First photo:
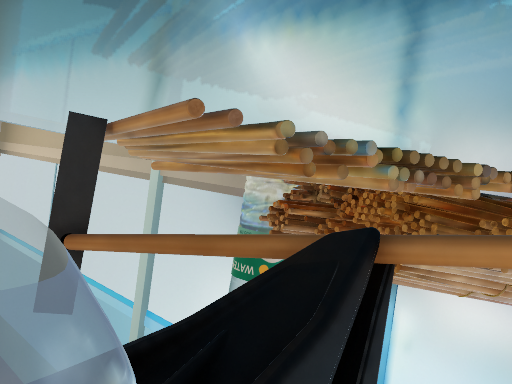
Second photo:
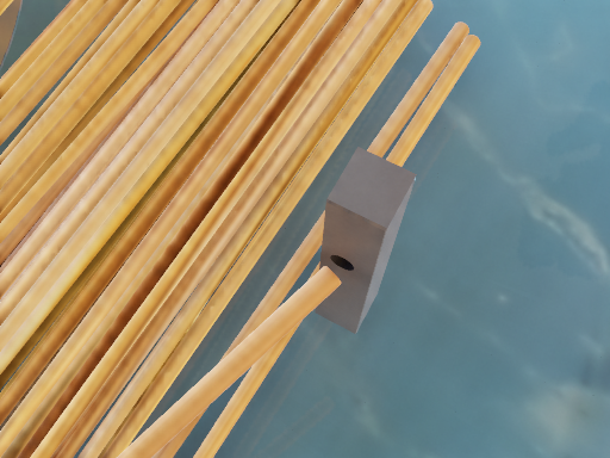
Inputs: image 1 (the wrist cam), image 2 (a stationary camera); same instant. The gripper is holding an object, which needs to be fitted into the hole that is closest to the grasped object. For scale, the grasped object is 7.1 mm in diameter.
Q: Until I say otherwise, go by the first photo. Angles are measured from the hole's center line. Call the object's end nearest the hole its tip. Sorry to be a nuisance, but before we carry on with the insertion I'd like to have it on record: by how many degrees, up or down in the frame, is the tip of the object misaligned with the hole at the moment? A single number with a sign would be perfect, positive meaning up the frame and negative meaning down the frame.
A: -7°

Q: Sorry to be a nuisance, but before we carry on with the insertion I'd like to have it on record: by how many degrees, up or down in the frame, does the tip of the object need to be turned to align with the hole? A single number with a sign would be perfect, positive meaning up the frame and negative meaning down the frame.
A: +7°

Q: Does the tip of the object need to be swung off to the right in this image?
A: Yes.

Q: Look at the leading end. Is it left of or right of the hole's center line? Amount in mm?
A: 0.8 mm right
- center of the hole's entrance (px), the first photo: (69, 241)
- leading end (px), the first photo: (71, 241)
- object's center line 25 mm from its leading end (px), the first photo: (95, 242)
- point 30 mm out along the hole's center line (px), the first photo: (70, 254)
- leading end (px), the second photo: (333, 274)
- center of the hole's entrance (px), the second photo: (342, 262)
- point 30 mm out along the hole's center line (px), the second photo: (292, 351)
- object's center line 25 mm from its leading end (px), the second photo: (269, 332)
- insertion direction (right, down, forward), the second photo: [0.48, -0.80, 0.37]
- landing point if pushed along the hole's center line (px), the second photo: (340, 262)
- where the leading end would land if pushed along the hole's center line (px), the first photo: (70, 240)
